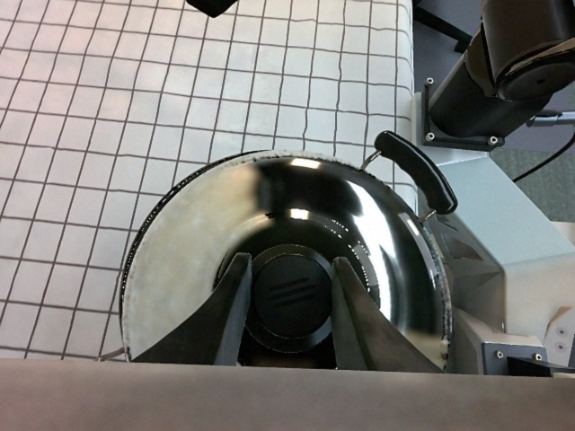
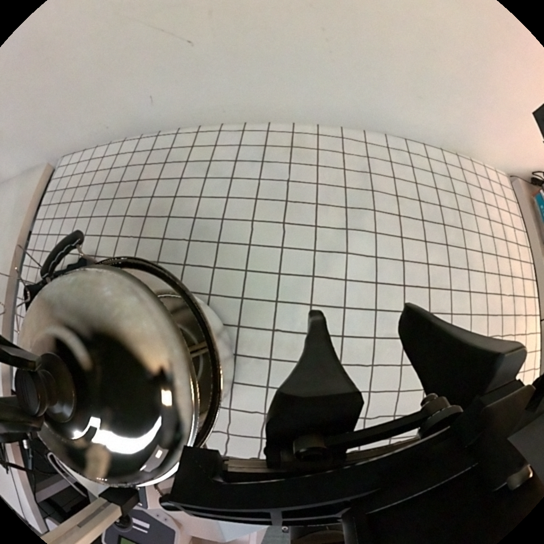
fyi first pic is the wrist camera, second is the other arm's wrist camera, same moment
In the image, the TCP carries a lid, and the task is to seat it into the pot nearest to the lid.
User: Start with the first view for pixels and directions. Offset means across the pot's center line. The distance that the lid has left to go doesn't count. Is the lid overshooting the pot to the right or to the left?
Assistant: right
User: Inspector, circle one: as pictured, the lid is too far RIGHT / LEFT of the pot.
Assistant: Right
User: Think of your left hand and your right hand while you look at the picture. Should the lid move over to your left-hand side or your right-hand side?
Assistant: It should move over to the left-hand side.
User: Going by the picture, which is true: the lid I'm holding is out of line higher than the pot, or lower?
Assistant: lower
